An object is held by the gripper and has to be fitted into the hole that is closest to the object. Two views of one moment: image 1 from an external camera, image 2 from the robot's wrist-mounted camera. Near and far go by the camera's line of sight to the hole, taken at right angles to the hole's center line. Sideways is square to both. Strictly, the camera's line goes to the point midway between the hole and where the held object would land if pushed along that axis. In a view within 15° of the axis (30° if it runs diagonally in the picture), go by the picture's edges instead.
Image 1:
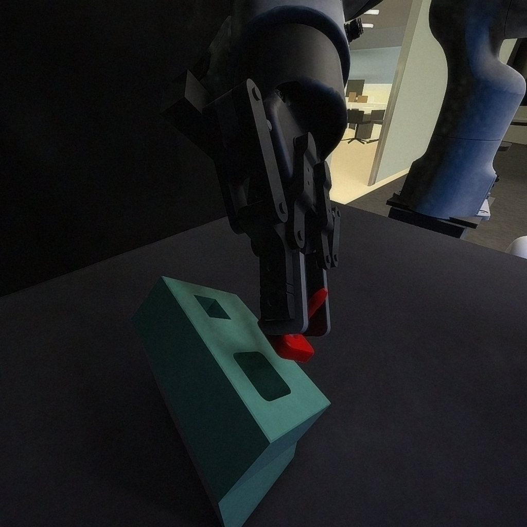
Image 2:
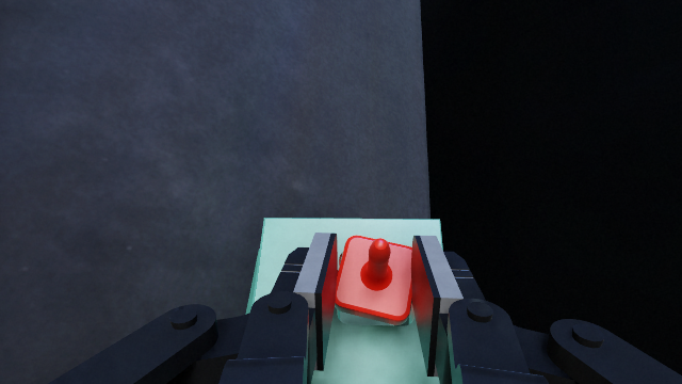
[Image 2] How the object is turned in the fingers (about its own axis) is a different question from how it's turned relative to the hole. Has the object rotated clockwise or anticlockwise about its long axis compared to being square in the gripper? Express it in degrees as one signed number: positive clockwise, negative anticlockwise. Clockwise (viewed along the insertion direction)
11
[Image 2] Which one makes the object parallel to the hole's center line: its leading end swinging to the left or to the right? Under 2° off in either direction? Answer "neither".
neither
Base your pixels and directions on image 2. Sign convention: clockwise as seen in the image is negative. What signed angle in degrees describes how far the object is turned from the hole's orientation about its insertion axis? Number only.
-12
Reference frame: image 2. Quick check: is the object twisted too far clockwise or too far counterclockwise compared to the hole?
clockwise
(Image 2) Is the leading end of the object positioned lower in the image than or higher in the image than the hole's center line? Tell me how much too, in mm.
3 mm lower
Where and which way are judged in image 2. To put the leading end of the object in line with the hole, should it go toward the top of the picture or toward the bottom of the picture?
up
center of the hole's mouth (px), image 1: (262, 373)
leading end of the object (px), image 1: (280, 342)
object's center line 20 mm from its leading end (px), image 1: (305, 314)
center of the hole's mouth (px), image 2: (375, 285)
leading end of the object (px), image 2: (375, 281)
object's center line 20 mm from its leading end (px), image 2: (378, 263)
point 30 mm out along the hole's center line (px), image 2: (377, 262)
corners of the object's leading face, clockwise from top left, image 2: (348, 239), (418, 255), (406, 328), (330, 309)
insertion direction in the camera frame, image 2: [0.06, 0.46, 0.89]
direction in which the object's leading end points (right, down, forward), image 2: [0.04, 0.48, 0.88]
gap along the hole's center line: 18 mm
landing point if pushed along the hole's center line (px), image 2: (374, 293)
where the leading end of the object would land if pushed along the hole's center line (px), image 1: (259, 368)
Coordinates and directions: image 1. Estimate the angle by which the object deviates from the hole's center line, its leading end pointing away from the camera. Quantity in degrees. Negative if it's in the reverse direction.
1
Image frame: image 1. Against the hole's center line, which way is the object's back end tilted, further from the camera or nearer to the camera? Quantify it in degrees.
1° nearer
